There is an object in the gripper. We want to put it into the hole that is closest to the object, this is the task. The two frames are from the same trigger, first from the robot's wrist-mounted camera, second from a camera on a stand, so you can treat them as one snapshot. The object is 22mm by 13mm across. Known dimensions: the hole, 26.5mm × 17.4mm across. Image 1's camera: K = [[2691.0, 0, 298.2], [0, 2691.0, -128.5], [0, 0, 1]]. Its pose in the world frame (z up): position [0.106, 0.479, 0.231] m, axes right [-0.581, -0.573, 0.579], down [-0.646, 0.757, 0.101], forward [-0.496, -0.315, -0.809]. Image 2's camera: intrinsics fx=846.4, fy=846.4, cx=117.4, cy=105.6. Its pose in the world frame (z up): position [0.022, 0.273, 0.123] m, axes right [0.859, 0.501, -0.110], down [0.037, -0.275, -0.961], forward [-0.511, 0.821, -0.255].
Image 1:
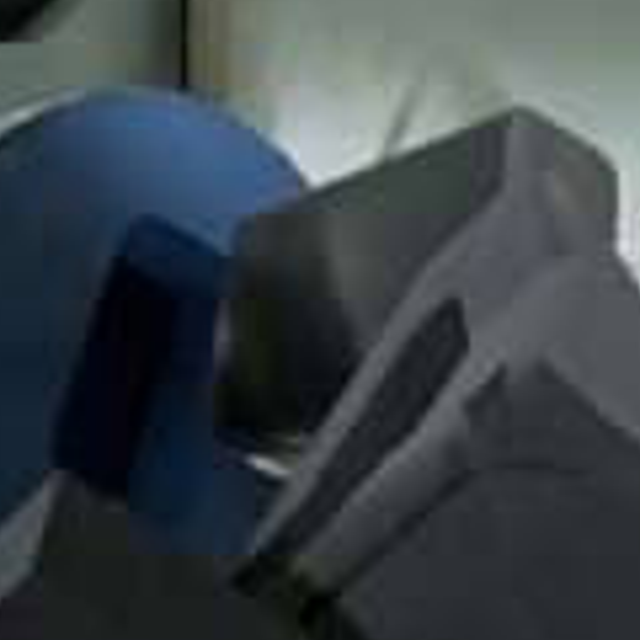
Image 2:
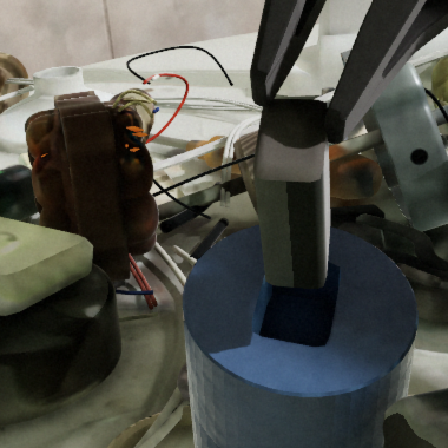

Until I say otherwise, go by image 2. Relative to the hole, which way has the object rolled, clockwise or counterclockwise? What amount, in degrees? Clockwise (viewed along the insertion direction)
5 degrees counterclockwise
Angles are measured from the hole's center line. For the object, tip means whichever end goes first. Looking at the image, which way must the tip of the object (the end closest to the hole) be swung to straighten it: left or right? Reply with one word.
left
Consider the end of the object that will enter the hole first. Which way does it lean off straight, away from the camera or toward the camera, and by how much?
Away from the camera, 9°
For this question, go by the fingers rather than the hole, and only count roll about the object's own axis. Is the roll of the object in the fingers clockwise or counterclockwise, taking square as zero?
Counterclockwise
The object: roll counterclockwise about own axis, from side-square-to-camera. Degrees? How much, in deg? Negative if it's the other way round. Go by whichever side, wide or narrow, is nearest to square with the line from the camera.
-8
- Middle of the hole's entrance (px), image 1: (160, 369)
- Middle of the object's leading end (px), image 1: (263, 350)
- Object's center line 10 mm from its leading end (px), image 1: (340, 323)
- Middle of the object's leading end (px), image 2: (298, 249)
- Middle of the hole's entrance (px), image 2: (297, 297)
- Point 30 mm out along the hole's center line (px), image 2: (300, 199)
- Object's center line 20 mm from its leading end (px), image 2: (294, 189)
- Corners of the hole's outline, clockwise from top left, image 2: (270, 252), (343, 264), (327, 349), (248, 333)
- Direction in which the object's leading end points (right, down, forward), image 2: [0.18, 0.72, 0.67]
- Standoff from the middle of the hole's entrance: 16 mm
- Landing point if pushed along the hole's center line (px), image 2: (297, 299)
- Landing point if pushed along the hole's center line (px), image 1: (162, 366)
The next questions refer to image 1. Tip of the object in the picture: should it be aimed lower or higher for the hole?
higher
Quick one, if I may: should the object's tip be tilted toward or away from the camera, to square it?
Away
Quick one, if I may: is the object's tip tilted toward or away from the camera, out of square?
Toward
